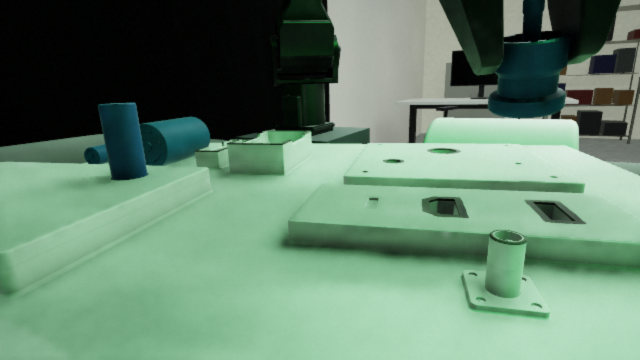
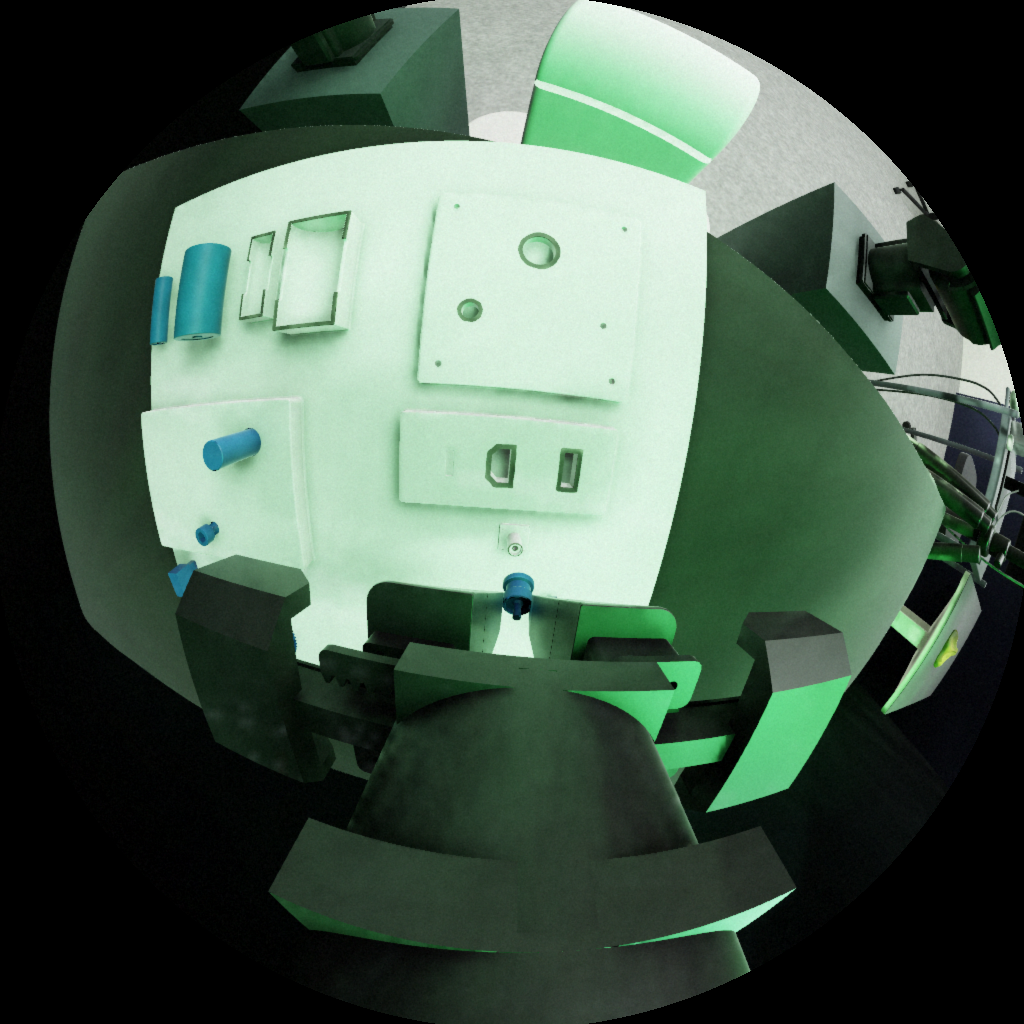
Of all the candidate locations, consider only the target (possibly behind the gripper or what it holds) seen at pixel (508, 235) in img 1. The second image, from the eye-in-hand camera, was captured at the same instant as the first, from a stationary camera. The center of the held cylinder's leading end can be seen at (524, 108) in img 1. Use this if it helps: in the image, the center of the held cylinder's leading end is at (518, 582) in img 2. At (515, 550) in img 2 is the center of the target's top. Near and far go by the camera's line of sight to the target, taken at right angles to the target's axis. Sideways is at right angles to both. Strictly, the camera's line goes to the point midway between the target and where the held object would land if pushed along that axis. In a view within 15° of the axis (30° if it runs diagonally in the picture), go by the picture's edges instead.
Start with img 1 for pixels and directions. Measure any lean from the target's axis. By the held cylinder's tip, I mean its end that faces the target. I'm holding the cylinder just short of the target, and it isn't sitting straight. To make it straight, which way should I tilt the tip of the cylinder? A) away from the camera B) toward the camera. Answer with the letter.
B
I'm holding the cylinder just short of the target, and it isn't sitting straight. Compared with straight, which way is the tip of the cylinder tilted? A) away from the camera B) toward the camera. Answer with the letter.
A
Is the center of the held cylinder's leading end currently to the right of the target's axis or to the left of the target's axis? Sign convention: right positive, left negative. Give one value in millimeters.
0
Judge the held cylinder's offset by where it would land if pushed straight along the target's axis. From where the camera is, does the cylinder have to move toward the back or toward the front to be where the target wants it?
back
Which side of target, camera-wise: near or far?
Near.
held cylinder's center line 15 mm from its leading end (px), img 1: (531, 36)
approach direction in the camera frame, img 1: [0.03, 0.97, 0.26]
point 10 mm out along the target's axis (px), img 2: (516, 558)
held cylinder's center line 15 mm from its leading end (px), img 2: (517, 606)
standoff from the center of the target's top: 31 mm
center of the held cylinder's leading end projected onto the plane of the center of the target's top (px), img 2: (514, 553)
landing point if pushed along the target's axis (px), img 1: (509, 238)
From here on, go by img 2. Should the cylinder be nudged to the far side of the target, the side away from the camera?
No
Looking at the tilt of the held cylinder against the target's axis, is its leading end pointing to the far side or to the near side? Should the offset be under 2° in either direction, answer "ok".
near side
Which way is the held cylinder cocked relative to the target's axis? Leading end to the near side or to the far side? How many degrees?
12° to the near side
